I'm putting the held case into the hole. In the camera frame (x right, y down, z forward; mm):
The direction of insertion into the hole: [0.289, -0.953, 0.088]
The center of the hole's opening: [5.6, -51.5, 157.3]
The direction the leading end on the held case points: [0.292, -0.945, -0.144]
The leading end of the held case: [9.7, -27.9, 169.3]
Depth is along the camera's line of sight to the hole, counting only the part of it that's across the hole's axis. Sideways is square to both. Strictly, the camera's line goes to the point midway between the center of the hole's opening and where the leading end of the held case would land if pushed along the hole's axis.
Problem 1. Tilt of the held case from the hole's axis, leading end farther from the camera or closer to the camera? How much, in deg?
Closer, 13°
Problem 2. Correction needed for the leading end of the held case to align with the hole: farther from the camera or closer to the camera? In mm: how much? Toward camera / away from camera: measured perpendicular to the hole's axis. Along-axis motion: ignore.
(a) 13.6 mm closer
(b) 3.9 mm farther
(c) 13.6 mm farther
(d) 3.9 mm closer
a
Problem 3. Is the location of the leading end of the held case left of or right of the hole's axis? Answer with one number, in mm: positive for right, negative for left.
11.1
